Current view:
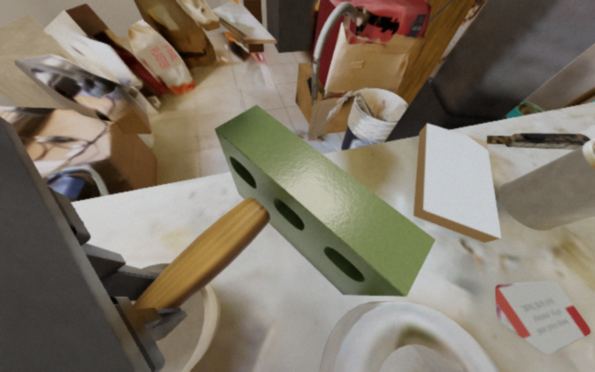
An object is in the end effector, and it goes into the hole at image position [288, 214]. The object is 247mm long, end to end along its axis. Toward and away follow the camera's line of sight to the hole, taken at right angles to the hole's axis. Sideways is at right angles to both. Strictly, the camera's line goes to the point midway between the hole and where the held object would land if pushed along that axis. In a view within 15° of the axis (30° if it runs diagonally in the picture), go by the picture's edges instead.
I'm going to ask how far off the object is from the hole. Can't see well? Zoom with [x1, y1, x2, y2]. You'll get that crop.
[140, 130, 360, 350]
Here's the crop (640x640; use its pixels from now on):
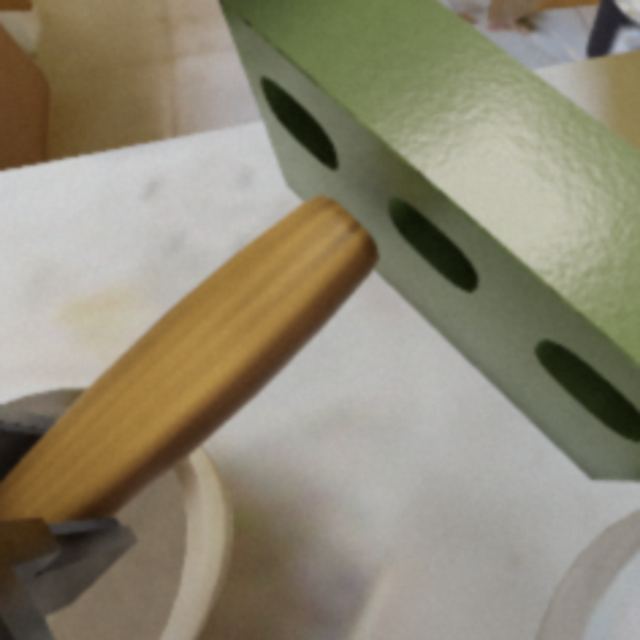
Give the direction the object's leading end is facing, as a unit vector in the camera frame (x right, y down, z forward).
[0.68, -0.65, 0.35]
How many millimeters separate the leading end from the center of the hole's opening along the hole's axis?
8.3 mm
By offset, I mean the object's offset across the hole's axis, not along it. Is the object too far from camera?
Yes
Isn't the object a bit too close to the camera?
No
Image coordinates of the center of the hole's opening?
(431, 245)
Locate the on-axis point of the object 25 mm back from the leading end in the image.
(280, 291)
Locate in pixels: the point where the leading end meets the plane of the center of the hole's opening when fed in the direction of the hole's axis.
(376, 203)
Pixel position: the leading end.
(353, 223)
